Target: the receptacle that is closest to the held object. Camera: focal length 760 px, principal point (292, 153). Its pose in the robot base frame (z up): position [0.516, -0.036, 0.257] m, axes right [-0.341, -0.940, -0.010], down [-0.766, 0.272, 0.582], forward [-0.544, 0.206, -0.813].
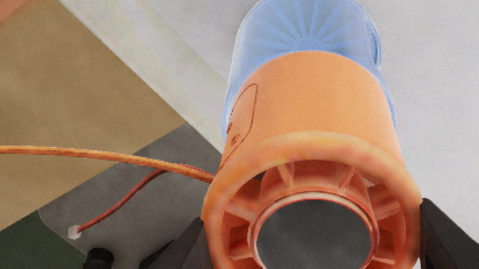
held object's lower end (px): (310, 121)
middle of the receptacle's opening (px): (308, 129)
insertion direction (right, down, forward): [0.01, -0.58, 0.81]
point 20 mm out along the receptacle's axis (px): (309, 166)
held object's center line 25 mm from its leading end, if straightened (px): (311, 168)
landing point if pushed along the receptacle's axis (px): (310, 118)
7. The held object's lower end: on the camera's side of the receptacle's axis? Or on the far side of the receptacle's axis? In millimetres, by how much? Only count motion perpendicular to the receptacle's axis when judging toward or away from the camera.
4.2 mm to the camera's side
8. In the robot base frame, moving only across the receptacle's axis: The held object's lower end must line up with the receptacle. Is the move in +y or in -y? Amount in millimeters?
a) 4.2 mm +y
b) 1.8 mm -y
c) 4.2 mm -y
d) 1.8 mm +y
d
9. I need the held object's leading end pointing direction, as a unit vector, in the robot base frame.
[-0.02, 0.01, -1.00]
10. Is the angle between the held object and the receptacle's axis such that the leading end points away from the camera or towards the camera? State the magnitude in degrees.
1° away
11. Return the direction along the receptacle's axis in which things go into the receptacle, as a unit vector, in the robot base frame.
[0.00, 0.00, -1.00]
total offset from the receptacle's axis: 4.3 mm
